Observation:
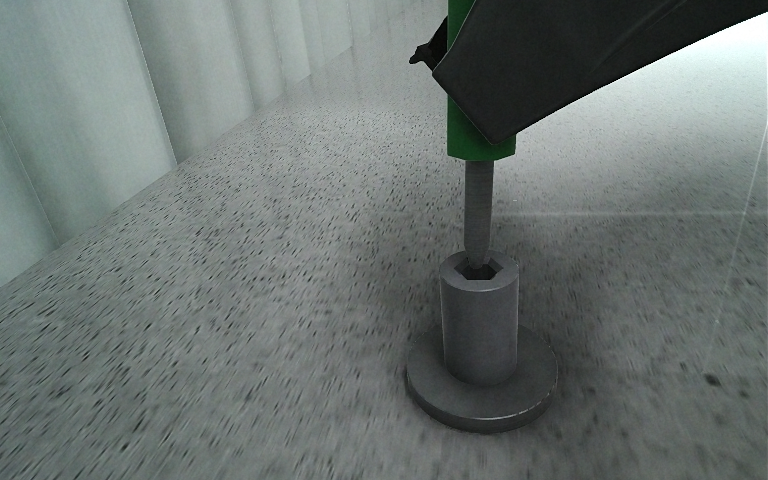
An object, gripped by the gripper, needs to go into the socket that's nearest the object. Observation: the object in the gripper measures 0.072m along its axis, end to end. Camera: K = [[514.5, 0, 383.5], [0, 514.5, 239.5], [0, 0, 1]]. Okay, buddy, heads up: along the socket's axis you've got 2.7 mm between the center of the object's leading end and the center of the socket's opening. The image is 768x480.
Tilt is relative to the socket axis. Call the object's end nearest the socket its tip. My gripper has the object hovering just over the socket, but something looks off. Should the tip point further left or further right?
Further right.

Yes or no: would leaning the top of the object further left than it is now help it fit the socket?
yes

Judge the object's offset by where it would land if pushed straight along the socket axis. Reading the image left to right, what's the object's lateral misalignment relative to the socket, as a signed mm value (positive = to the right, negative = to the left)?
-0.6 mm

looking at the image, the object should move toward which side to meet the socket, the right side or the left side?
the right side

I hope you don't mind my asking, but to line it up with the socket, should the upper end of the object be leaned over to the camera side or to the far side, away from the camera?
Camera side

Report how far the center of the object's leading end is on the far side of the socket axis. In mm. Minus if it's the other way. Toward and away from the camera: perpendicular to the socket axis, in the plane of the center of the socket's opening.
-3.6

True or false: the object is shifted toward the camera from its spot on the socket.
True
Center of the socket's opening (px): (478, 268)
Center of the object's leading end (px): (475, 266)
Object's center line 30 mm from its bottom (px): (479, 159)
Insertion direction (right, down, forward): [0.10, 0.87, 0.48]
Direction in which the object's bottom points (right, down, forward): [0.05, 0.90, 0.42]
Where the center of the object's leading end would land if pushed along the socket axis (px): (476, 275)
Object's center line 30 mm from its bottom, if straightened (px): (473, 162)
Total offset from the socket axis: 3.7 mm
